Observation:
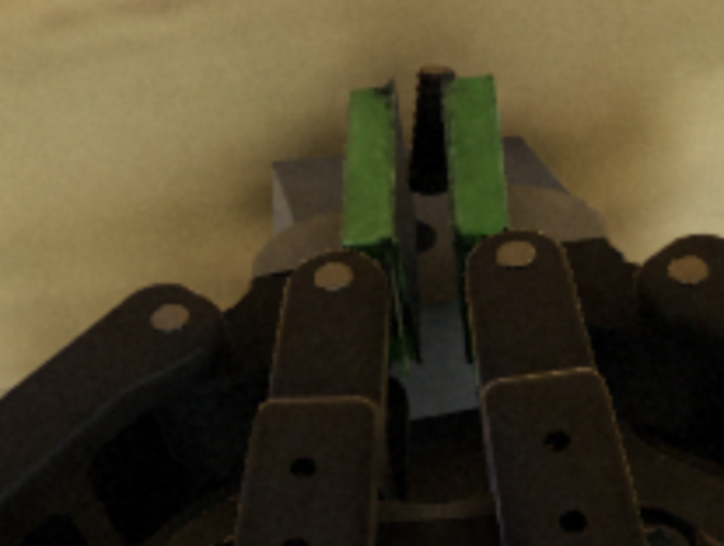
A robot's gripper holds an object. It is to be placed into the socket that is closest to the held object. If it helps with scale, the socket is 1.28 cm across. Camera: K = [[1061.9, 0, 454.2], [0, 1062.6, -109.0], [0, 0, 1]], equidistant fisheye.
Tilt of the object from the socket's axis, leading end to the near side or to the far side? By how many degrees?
Near side, 7°

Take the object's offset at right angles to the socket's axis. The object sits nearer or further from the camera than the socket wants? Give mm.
Nearer, 7.5 mm.

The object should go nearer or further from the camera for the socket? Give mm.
Further, 7.5 mm.

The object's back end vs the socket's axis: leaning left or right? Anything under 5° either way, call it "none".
none

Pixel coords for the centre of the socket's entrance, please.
(398, 236)

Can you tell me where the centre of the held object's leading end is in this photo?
(426, 189)

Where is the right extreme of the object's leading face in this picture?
(457, 191)

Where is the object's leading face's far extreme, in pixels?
(426, 177)

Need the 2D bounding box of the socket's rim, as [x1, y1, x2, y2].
[361, 216, 436, 257]

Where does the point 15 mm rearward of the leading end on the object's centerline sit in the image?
(434, 97)

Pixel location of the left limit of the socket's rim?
(360, 234)

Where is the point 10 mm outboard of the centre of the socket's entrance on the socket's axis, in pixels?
(400, 184)

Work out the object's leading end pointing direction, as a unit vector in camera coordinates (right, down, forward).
[-0.08, 0.99, 0.11]

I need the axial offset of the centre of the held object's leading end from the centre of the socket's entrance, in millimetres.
13.6 mm

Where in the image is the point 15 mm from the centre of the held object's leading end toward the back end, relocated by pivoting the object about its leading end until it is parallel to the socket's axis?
(430, 102)

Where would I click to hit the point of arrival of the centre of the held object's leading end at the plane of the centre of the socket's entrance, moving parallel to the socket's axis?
(423, 261)
